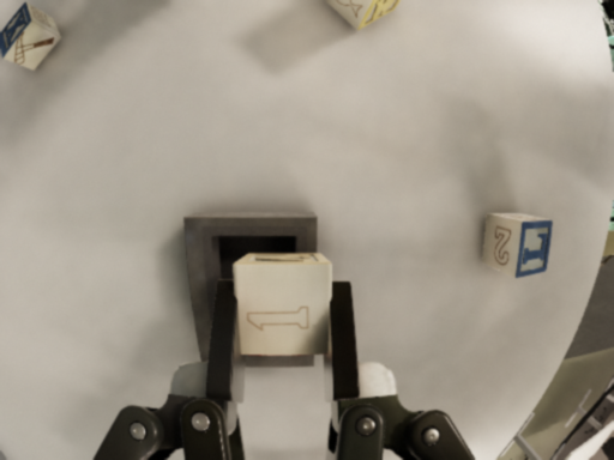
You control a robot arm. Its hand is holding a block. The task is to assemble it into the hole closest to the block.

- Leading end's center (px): [284, 289]
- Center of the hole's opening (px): [254, 277]
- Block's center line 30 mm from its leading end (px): [283, 312]
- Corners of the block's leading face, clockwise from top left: [247, 253], [321, 252], [321, 323], [250, 324]
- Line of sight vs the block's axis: 13°
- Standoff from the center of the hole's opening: 5 mm
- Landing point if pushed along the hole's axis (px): [284, 285]
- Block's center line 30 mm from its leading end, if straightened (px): [285, 325]

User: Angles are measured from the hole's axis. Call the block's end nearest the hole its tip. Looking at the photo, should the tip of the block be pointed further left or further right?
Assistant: It should be pointed further left.

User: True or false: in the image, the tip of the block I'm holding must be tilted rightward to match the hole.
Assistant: False

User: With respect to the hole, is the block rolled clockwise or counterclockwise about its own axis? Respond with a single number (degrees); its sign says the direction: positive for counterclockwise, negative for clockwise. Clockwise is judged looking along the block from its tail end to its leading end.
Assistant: 0

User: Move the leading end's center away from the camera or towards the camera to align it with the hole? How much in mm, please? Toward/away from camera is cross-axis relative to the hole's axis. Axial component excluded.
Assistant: Towards, 2 mm

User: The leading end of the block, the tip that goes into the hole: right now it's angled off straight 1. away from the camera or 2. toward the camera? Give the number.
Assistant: 1
